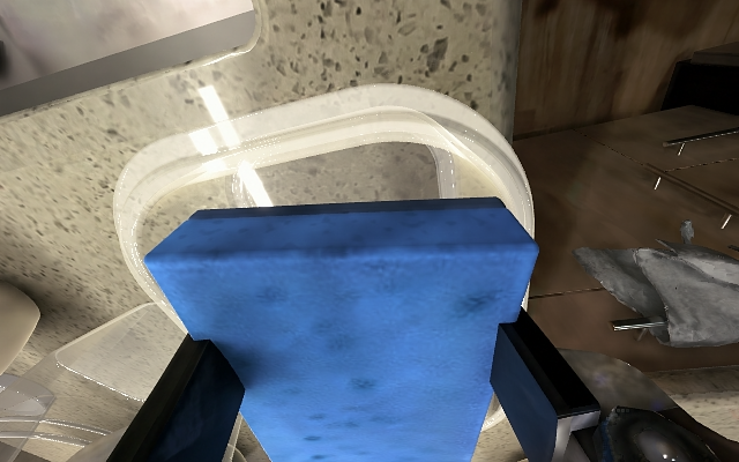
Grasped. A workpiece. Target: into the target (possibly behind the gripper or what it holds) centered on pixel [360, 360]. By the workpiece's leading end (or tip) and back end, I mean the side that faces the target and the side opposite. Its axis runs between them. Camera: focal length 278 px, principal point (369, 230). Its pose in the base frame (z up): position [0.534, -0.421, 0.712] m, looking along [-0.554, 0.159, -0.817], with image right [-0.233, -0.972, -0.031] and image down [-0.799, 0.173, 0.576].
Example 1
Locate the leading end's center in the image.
(361, 346)
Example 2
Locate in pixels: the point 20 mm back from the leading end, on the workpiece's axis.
(356, 409)
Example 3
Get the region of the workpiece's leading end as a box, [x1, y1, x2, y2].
[195, 193, 500, 423]
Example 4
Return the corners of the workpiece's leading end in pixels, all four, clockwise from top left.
(195, 206), (500, 193), (453, 423), (292, 422)
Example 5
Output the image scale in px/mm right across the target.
2.4
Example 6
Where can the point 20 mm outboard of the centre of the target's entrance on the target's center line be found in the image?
(357, 412)
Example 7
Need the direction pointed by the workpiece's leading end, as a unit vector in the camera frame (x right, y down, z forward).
[0.04, -0.54, 0.84]
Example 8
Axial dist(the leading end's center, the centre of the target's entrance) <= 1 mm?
No
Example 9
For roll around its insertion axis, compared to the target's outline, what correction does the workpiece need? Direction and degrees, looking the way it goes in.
Counterclockwise 10°
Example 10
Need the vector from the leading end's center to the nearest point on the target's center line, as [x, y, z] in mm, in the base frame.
[-23.9, 7.1, 0.0]
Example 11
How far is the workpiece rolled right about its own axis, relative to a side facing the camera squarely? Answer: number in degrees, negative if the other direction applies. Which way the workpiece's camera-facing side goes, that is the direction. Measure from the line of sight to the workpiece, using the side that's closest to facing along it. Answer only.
-7
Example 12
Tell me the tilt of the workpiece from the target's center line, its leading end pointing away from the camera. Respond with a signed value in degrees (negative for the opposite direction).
3
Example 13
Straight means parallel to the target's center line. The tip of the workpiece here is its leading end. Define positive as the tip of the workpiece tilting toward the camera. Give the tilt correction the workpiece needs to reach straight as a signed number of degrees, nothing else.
3
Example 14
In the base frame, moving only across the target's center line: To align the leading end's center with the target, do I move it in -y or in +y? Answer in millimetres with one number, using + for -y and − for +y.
-7.1
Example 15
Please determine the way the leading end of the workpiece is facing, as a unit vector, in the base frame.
[-0.04, 0.00, -1.00]
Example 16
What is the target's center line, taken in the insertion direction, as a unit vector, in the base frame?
[0.00, 0.00, -1.00]
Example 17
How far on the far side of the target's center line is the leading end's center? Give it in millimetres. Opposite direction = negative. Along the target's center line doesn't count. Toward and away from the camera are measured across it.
-24.9
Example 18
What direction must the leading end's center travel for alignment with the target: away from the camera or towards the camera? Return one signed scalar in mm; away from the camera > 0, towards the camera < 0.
24.9
